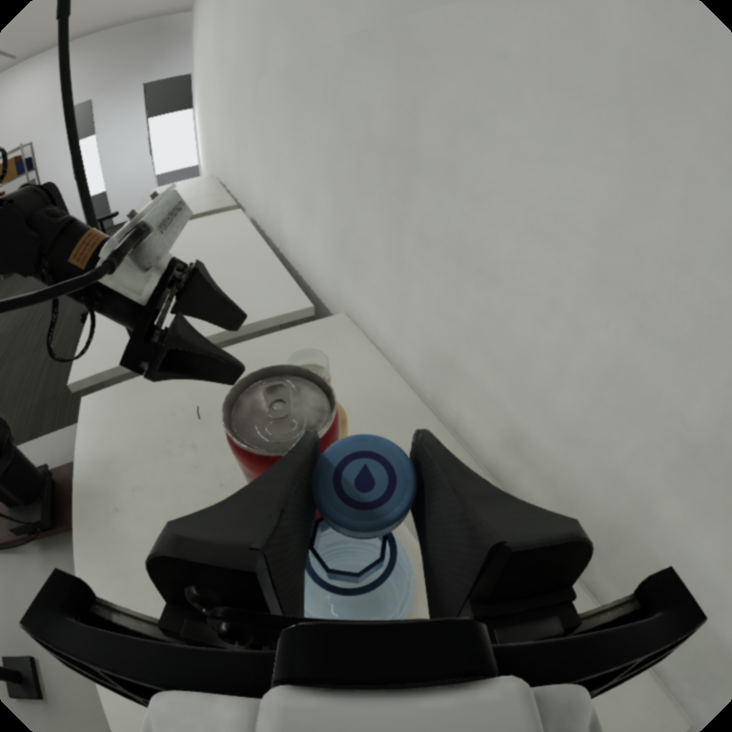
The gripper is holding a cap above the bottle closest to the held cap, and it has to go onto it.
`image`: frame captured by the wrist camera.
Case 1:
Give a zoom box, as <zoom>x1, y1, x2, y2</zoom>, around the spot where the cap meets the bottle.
<zoom>260, 400, 470, 610</zoom>
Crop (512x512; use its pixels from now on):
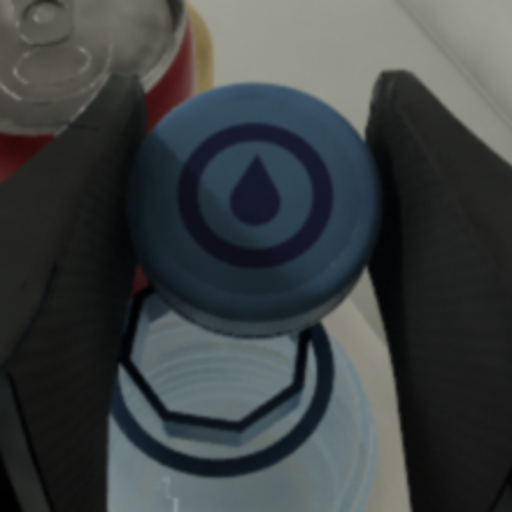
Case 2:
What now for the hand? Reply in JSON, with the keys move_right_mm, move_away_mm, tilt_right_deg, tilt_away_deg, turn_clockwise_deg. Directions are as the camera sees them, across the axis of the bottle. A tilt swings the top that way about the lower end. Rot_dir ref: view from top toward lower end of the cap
{"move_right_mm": -4.6, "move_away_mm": -14.4, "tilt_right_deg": 0, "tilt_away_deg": 11, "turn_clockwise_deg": 0}
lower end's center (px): (252, 224)
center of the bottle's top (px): (215, 341)
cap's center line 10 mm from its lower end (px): (254, 202)
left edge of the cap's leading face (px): (133, 221)
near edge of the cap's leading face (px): (252, 340)
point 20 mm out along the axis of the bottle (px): (212, 283)
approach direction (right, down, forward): [-0.03, 0.74, 0.67]
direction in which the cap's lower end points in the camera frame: [-0.03, 0.60, 0.80]
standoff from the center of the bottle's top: 6.3 mm
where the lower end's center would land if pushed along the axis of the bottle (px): (251, 244)
